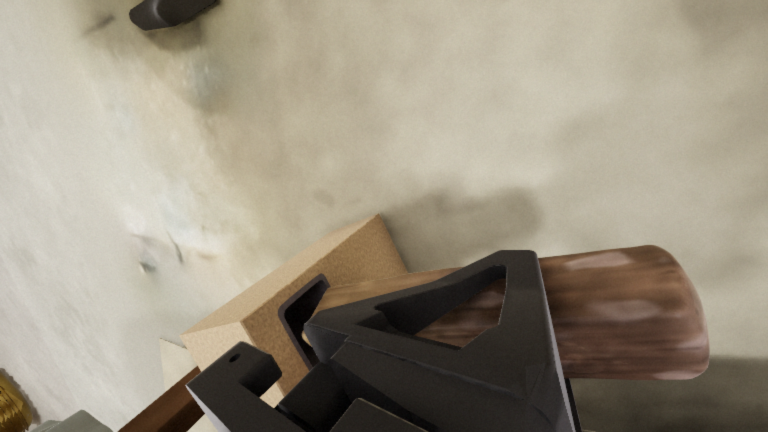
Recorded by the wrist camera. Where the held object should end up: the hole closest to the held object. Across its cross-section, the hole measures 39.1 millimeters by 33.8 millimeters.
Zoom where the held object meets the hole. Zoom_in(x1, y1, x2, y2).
zoom_in(210, 52, 590, 432)
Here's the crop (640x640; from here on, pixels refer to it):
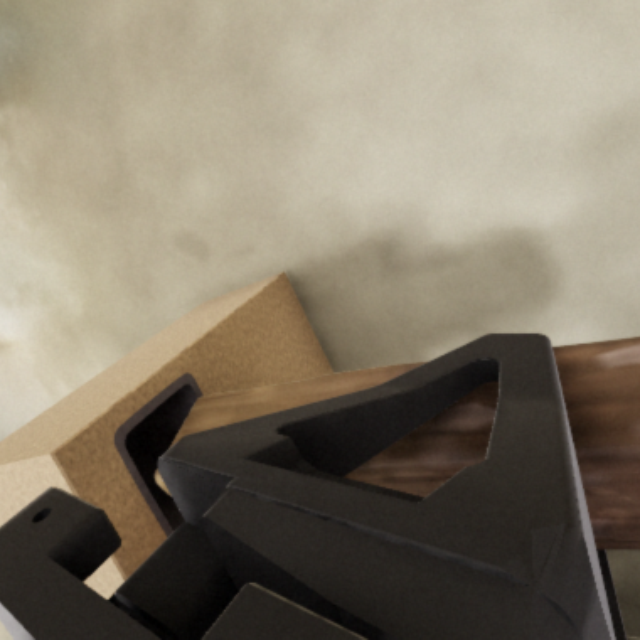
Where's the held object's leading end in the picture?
(206, 469)
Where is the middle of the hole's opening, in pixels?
(186, 459)
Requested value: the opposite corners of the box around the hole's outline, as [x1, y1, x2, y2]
[120, 379, 240, 551]
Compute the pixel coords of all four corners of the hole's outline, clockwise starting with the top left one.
(120, 439), (188, 379), (240, 476), (183, 551)
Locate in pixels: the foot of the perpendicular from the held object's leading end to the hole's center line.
(200, 457)
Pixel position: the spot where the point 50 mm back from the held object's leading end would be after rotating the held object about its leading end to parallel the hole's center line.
(344, 446)
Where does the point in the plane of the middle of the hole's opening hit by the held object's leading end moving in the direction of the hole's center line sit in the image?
(192, 471)
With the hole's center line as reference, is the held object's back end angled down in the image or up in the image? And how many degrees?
down, 4°
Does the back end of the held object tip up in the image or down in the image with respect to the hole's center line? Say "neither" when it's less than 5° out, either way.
neither
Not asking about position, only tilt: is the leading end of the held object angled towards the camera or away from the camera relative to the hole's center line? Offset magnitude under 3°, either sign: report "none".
none
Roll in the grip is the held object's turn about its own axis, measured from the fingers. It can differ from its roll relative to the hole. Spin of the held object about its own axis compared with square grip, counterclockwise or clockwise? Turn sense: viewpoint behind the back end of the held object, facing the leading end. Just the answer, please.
counterclockwise
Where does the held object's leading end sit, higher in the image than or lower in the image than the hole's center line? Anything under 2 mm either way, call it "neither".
lower
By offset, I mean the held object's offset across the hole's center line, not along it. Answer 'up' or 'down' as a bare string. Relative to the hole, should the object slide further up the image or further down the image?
up
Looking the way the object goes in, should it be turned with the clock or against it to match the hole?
With it
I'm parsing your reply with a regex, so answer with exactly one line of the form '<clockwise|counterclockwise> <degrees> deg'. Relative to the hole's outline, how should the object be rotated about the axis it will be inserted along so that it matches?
clockwise 18 deg
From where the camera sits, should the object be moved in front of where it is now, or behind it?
in front
